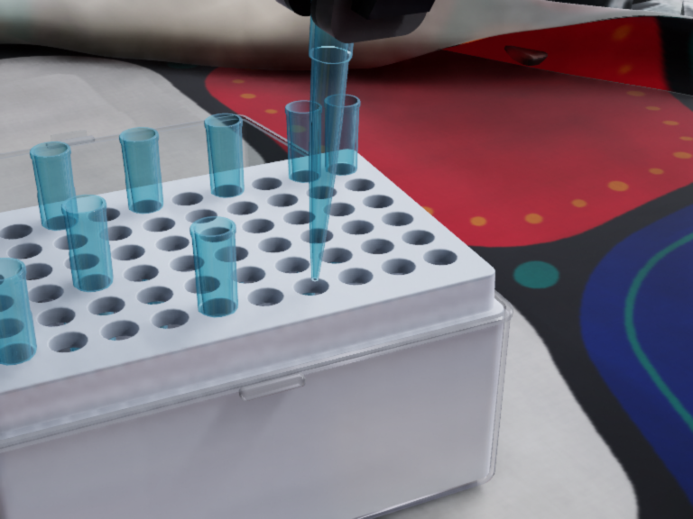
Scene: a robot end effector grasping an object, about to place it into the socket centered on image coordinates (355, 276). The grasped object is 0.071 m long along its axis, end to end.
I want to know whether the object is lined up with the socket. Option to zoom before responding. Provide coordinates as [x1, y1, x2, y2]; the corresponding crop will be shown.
[240, 140, 420, 320]
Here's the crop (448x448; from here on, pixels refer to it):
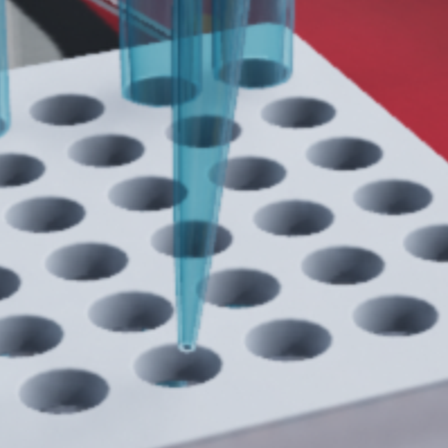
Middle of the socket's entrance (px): (287, 339)
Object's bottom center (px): (186, 347)
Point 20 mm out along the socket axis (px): (287, 133)
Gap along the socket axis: 2 mm
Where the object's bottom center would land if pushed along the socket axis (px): (187, 363)
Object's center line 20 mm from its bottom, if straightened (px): (183, 138)
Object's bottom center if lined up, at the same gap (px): (287, 323)
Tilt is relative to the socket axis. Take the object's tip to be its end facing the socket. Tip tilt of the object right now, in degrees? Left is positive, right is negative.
+4.0°
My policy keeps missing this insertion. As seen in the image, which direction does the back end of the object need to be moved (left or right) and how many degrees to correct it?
Left, 4.0 degrees
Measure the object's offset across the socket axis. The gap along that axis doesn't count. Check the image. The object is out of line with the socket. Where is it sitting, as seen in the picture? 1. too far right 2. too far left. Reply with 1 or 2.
2
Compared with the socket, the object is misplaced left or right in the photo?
Left
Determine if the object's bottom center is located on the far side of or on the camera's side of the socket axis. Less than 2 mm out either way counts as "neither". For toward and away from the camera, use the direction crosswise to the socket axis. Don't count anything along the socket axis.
Camera's side
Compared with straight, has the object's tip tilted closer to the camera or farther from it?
Farther from the camera.
